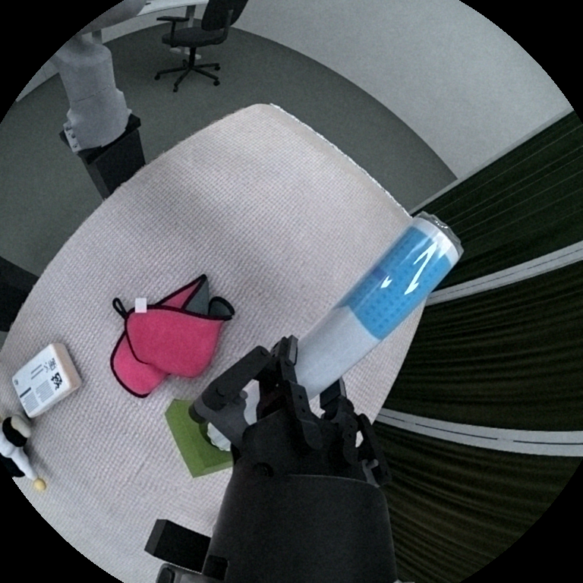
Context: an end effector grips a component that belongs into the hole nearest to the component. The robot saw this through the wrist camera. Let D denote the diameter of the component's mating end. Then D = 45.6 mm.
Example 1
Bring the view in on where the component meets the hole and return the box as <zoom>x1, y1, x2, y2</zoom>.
<zoom>180, 290, 380, 490</zoom>
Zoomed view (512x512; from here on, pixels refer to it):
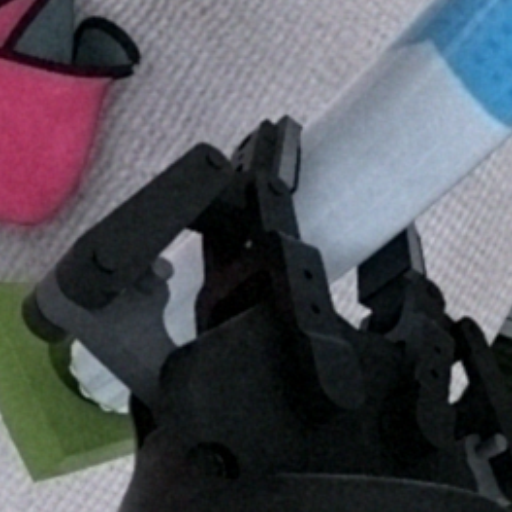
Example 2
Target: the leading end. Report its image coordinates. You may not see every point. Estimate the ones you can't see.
[113, 370]
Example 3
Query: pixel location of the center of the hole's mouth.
[97, 362]
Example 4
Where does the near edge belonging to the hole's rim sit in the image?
[68, 389]
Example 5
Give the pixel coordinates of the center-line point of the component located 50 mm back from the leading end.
[169, 328]
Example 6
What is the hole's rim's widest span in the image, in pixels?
110 px
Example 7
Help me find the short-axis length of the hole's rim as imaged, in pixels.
73 px
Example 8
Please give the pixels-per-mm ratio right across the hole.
2.1
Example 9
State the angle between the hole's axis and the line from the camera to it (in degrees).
44°
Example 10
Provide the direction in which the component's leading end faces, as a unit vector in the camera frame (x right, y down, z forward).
[-0.64, 0.71, 0.29]
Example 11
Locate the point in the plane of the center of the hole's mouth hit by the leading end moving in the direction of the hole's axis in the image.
[108, 375]
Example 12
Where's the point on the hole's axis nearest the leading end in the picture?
[102, 357]
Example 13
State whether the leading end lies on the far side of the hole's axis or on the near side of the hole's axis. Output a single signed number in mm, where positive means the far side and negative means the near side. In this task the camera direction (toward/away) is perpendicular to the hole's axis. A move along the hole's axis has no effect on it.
-1.5
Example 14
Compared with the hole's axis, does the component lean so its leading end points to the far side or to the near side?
far side
